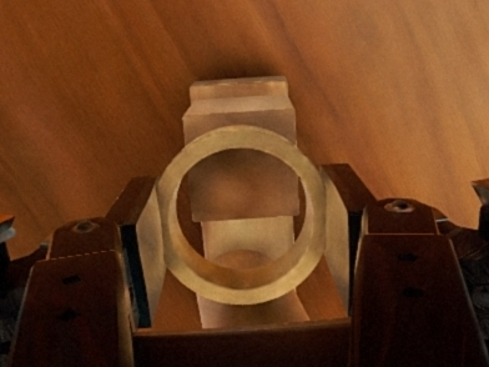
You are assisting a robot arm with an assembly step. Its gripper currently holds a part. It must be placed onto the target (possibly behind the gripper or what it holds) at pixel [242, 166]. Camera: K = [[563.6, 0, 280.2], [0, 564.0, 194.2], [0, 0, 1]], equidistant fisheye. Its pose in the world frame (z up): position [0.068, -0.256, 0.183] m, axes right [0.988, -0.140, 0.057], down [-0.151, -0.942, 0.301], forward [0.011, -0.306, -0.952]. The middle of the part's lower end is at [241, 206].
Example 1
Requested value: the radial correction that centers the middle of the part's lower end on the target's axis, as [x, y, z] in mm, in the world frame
[1.6, 8.7, 0.0]
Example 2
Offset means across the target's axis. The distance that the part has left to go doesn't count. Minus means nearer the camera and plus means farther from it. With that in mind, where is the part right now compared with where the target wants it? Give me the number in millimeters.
+8.8 mm
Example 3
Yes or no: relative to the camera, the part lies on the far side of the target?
Yes
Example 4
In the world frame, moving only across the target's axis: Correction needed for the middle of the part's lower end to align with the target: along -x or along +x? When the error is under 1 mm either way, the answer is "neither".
+x
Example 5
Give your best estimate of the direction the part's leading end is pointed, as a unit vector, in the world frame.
[-0.03, -0.12, -0.99]
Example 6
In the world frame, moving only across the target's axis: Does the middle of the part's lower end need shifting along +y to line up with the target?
yes
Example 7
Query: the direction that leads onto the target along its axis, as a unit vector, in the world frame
[0.00, 0.00, -1.00]
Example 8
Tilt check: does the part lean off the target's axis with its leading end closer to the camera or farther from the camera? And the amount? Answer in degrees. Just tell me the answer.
6.9° farther
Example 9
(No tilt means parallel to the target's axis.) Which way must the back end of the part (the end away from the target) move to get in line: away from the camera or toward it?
Away from the camera
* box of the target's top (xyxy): [181, 107, 300, 223]
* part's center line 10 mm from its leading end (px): [241, 215]
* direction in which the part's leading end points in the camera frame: [-0.07, -0.18, 0.98]
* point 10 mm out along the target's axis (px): [241, 177]
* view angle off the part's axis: 11.9°
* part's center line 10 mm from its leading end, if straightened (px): [240, 220]
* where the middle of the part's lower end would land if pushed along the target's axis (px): [241, 199]
